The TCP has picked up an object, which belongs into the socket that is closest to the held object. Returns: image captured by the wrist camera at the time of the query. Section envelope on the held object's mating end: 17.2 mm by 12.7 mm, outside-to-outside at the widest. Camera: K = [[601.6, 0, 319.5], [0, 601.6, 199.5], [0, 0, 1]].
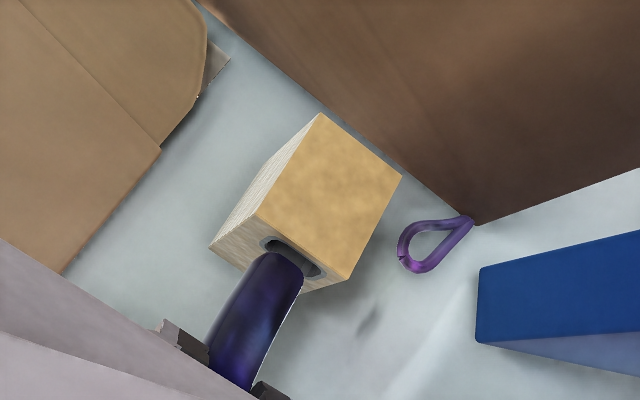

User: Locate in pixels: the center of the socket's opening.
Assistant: x=292, y=259
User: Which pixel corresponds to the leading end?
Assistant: x=284, y=261
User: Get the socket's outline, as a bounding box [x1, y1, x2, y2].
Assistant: [264, 239, 321, 277]
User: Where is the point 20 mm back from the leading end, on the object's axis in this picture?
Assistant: x=253, y=315
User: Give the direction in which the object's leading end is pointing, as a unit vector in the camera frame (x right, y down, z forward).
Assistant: [0.43, -0.75, 0.50]
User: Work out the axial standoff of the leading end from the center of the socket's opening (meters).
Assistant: 0.002
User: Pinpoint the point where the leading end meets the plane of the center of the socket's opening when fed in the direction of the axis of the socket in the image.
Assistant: x=287, y=256
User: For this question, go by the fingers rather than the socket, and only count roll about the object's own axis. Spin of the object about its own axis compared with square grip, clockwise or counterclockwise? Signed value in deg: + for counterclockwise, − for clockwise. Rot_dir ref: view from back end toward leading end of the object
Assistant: -2
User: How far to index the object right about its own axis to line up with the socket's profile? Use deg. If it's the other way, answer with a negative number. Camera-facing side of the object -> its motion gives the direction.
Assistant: -1
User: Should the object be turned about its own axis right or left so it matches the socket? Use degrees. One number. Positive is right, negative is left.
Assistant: -1
